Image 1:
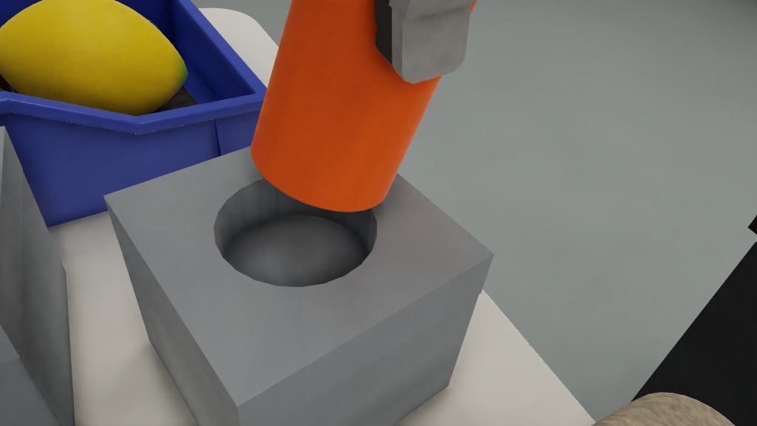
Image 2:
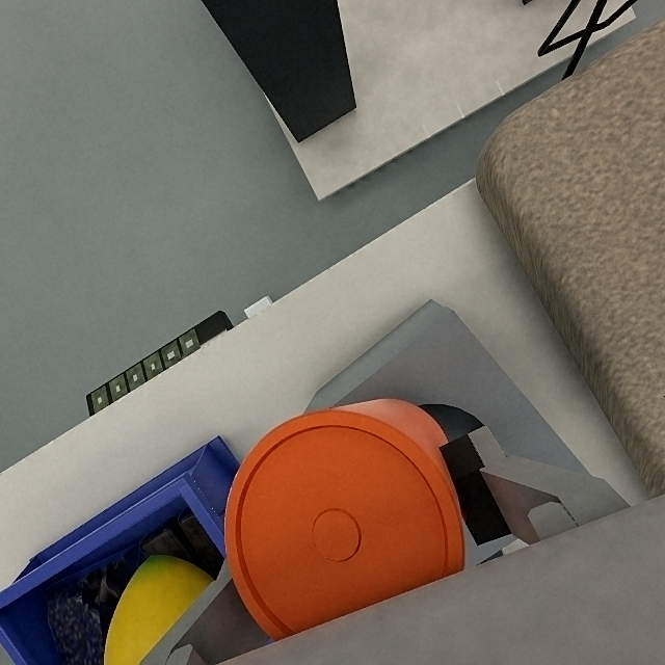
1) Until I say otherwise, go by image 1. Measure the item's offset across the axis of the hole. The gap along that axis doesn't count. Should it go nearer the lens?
Yes

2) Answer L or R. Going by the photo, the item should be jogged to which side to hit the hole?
L

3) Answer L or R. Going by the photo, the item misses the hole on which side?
R

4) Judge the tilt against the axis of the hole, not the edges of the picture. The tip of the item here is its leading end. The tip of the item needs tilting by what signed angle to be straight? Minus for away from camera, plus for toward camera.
-6°

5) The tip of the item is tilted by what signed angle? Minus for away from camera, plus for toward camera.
+6°

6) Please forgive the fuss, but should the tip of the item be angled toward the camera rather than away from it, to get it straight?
No

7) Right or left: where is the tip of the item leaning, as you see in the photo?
left

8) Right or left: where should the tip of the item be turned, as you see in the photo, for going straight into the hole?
right

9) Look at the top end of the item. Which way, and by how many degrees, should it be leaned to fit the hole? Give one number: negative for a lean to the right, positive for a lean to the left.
+16°
